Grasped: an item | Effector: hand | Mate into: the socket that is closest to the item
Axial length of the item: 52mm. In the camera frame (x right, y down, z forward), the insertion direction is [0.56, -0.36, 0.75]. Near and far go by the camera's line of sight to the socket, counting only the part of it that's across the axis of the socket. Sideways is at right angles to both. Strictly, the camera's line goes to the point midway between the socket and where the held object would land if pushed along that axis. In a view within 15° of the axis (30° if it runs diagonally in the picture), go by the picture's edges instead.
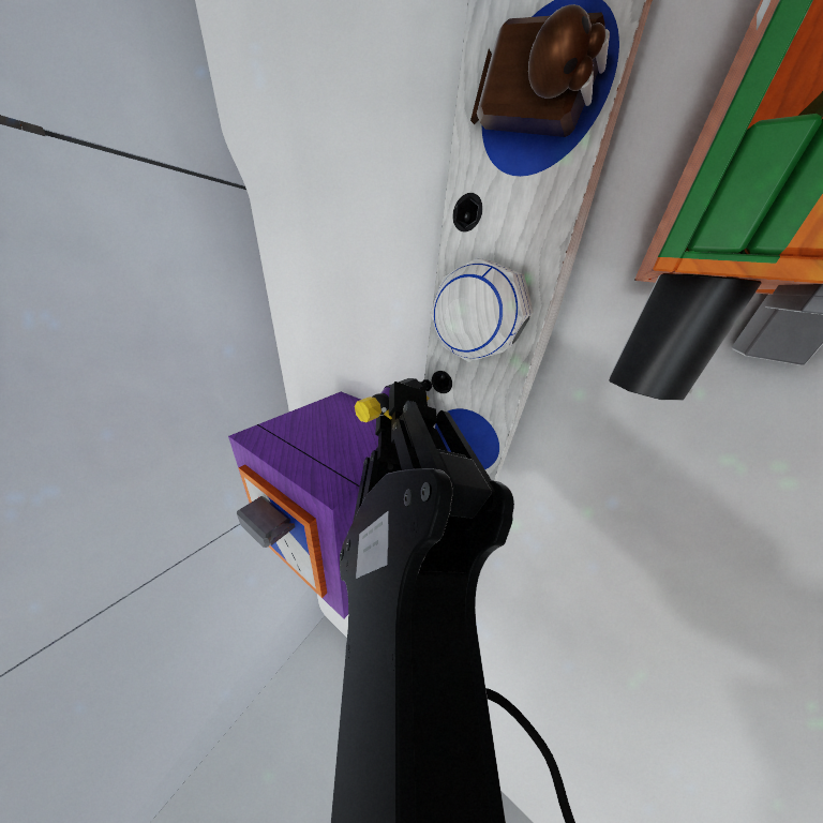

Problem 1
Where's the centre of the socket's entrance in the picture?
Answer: [441, 382]
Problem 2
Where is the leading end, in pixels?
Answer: [428, 384]
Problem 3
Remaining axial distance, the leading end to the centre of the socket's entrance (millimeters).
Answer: 1.3 mm
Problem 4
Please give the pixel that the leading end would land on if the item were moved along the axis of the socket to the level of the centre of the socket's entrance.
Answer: [429, 383]
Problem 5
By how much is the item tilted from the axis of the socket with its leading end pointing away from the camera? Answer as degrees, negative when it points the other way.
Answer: -5
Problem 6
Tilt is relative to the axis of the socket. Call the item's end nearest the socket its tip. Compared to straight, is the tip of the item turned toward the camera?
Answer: Yes
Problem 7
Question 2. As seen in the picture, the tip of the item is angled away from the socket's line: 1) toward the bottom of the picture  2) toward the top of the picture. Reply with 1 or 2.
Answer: 1
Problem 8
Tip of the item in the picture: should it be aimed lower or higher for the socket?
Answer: higher
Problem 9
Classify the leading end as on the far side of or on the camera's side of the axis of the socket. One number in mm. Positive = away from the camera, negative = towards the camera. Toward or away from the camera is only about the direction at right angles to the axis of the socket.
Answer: 7.7
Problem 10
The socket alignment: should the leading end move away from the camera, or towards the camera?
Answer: towards
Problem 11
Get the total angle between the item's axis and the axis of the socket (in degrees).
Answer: 7°
